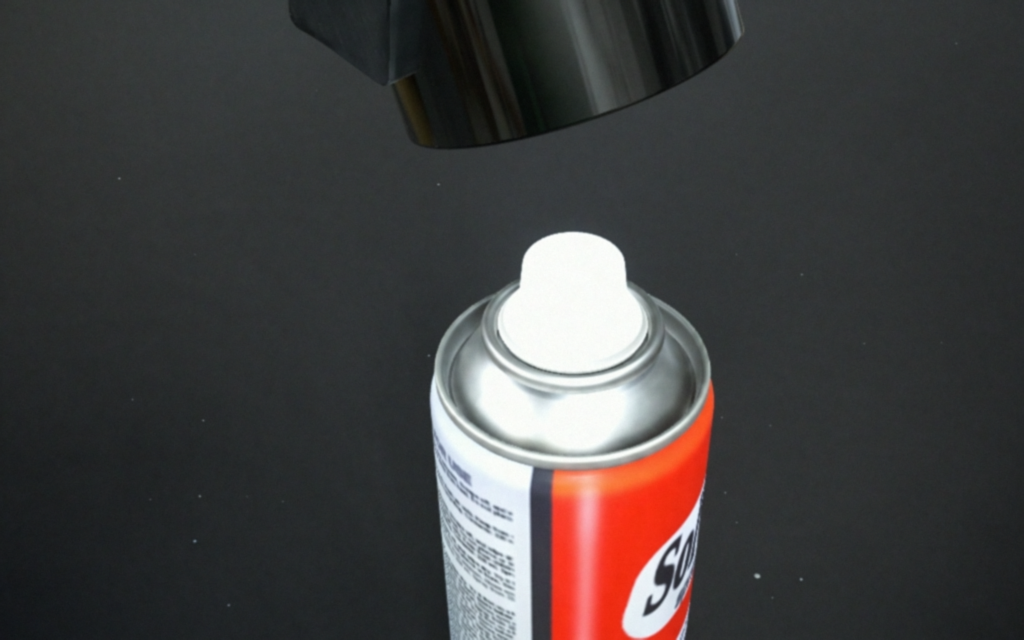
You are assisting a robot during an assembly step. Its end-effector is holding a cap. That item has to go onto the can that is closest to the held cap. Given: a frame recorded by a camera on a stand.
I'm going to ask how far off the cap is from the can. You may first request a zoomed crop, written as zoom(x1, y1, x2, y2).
zoom(270, 0, 790, 520)
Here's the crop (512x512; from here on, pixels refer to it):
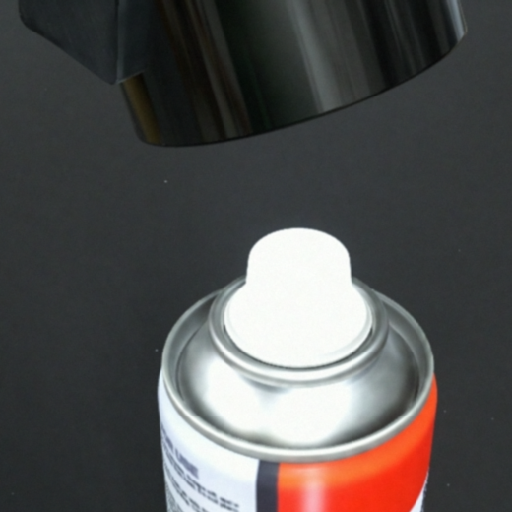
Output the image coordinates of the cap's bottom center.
(296, 77)
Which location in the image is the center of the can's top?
(299, 255)
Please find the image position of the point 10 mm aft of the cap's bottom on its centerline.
(277, 15)
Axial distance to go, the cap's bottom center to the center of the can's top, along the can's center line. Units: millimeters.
34 mm
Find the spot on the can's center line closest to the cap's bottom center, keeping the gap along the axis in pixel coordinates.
(302, 79)
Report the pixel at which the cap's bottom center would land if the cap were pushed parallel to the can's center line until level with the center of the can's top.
(294, 253)
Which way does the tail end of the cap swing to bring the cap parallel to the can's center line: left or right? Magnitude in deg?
Right, 18°
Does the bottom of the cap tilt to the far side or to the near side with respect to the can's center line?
Near side
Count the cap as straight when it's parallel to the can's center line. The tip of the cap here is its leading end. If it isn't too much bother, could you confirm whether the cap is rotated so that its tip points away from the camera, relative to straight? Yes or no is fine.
No
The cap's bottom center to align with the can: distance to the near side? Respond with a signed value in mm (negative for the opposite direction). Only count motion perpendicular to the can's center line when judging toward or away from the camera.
0
